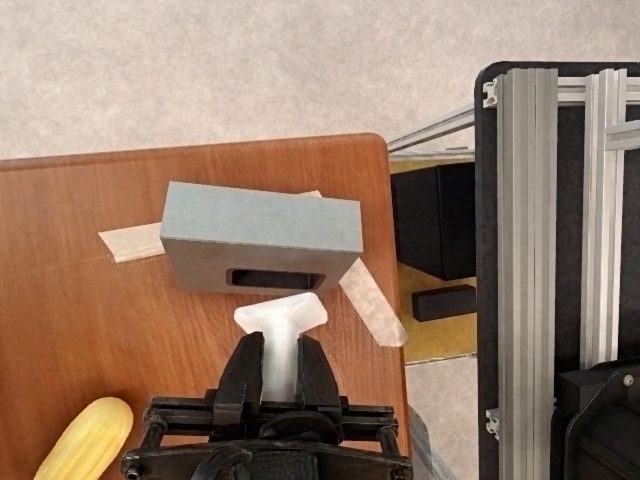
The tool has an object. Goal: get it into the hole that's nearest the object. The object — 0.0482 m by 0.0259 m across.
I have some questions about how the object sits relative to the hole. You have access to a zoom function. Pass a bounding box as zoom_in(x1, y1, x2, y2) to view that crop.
zoom_in(140, 240, 360, 460)
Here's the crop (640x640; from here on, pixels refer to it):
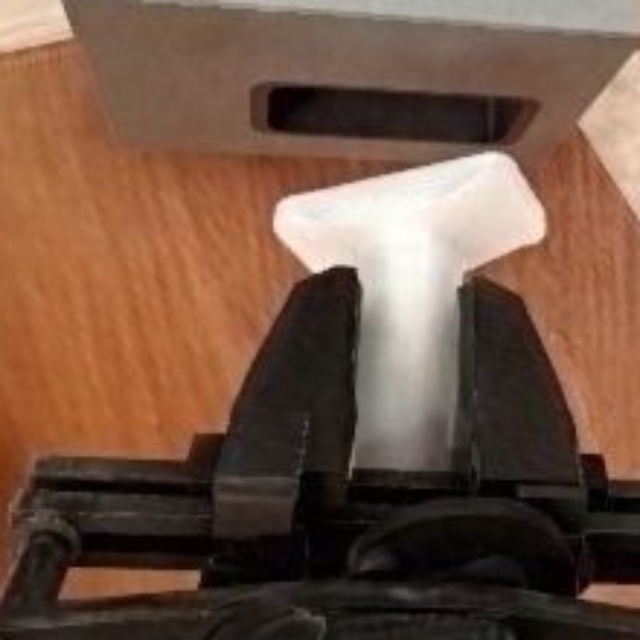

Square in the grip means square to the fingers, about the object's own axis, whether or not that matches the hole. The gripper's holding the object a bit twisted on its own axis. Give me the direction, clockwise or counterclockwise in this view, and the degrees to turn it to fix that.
Clockwise, 27°

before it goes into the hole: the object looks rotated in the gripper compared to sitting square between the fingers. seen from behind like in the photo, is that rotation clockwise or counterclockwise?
counterclockwise

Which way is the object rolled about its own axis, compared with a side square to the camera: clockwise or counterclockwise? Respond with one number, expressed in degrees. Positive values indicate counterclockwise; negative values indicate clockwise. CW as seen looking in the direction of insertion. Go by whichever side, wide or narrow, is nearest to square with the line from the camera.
24

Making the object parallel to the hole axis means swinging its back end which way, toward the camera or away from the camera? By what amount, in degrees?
away, 18°

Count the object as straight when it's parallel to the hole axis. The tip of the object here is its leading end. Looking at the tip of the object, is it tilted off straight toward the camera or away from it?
Away

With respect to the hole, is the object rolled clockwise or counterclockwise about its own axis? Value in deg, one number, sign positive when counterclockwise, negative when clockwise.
31

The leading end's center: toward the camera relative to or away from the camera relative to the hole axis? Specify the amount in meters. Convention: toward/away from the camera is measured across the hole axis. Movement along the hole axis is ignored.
toward, 0.007 m

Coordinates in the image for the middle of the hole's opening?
(393, 116)

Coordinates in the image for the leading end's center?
(411, 208)

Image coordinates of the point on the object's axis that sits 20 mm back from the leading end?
(407, 303)

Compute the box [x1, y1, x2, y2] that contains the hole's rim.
[267, 84, 528, 144]

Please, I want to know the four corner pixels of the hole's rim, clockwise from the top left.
(268, 84), (528, 101), (500, 144), (267, 131)

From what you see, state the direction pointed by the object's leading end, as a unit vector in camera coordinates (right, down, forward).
[-0.03, -0.73, 0.68]

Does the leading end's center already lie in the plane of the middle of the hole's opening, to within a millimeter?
no

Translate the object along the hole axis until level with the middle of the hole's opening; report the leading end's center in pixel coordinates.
(414, 105)

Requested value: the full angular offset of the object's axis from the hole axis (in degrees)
18°

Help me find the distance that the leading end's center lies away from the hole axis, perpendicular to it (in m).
0.008 m
